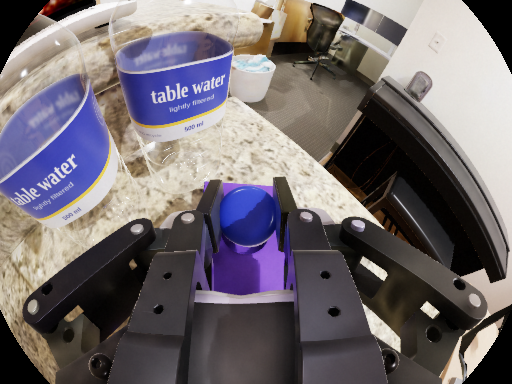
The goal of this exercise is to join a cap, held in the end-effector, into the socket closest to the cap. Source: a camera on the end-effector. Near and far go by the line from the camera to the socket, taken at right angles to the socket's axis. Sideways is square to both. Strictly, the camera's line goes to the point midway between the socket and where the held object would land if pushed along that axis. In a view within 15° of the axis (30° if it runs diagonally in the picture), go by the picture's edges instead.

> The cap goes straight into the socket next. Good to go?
Not yet. Swing the cap's top 6 deg right and 16 deg farther from the camera, pivoting on its leading end. Then push it straight in.
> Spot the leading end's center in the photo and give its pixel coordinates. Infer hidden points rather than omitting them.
(249, 219)
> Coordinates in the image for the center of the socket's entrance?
(245, 230)
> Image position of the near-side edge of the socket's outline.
(235, 252)
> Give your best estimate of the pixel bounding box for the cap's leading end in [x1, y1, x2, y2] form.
[222, 193, 276, 247]
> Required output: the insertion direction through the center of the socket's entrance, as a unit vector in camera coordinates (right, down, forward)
[-0.19, 0.49, 0.85]
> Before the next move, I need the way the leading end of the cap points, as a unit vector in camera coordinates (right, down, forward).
[0.01, 0.30, 0.96]
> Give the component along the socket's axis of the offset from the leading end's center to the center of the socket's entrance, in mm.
19
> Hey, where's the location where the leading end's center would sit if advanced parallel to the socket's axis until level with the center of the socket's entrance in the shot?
(244, 230)
